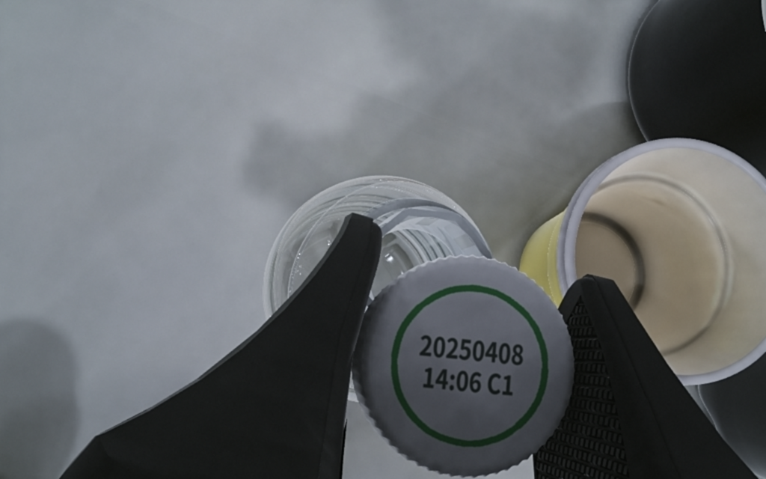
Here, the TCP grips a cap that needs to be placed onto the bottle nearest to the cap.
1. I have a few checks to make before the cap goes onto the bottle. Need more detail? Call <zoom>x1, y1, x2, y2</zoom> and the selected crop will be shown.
<zoom>260, 9, 730, 479</zoom>
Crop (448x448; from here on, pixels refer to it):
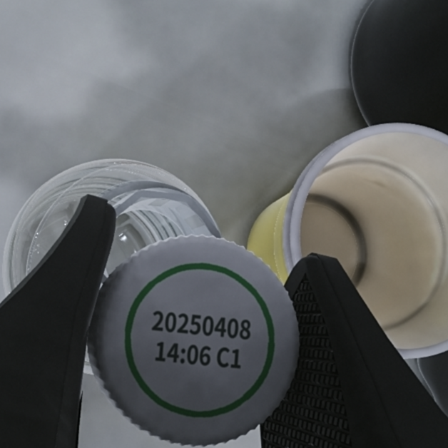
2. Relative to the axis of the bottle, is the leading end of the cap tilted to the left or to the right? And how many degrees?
right, 1°
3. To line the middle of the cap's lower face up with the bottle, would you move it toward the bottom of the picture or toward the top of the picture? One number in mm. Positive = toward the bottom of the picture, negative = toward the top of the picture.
-15
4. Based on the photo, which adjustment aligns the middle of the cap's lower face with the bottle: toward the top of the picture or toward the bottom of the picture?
up
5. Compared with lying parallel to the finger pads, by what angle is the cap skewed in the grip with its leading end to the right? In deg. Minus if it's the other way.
0
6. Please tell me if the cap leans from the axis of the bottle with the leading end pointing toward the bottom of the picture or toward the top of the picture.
down
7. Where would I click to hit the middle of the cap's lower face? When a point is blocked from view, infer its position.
(181, 337)
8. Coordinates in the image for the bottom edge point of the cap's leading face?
(183, 435)
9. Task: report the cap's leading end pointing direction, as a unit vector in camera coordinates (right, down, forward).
[-0.11, 0.12, 0.99]
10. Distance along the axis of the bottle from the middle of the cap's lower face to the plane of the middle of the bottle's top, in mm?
Can't tell exactly when looking along the axis: probably 15 to 31 mm. A look from the side would help.
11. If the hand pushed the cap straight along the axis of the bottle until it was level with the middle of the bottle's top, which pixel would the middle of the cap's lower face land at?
(158, 331)
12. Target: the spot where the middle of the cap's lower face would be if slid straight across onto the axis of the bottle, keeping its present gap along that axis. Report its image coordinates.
(182, 247)
